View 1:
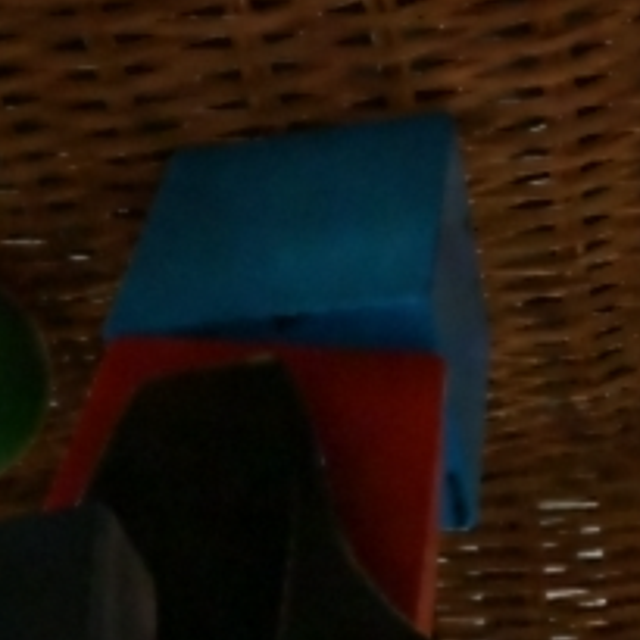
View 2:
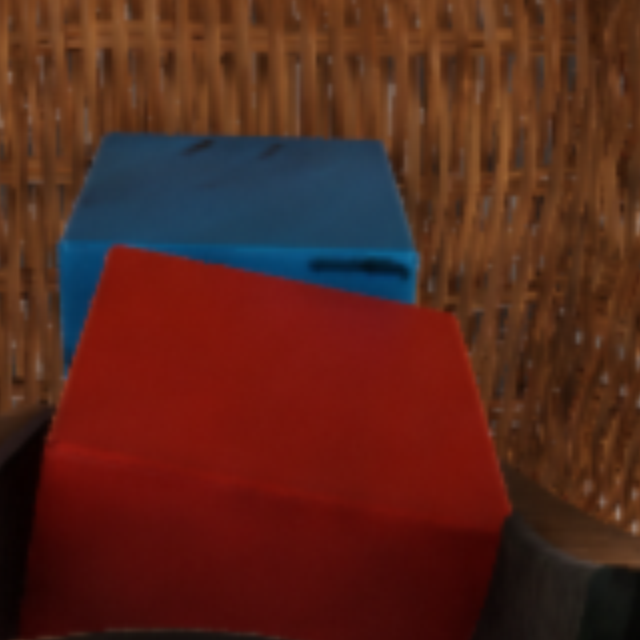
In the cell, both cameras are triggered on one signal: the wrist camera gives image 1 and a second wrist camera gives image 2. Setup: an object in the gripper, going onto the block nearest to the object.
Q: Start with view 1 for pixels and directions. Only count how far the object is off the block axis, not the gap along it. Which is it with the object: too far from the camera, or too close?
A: Too far from the camera, 3.1 mm.
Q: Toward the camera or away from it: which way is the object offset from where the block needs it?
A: Away
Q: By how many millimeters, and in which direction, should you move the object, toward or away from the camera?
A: 3.1 mm toward the camera
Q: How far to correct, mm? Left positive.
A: -1.3 mm
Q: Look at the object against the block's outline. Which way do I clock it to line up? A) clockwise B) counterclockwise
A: B
